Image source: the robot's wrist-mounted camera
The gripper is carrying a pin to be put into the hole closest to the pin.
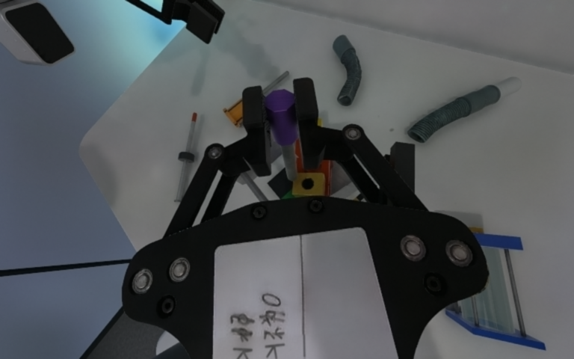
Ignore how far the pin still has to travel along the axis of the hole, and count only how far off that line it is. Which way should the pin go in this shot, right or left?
It should go right.
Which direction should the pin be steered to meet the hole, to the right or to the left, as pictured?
It should be steered to the right.
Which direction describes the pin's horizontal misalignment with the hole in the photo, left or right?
Left
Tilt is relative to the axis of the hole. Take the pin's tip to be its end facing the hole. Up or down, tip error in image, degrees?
Down 8°
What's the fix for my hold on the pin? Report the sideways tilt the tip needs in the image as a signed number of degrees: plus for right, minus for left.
10°
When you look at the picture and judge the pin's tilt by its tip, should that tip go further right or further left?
The tip should go further right.
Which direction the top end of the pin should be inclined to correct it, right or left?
It should be inclined to the left.
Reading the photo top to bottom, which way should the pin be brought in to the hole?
Toward the bottom
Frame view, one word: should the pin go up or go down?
down
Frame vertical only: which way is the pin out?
Toward the top
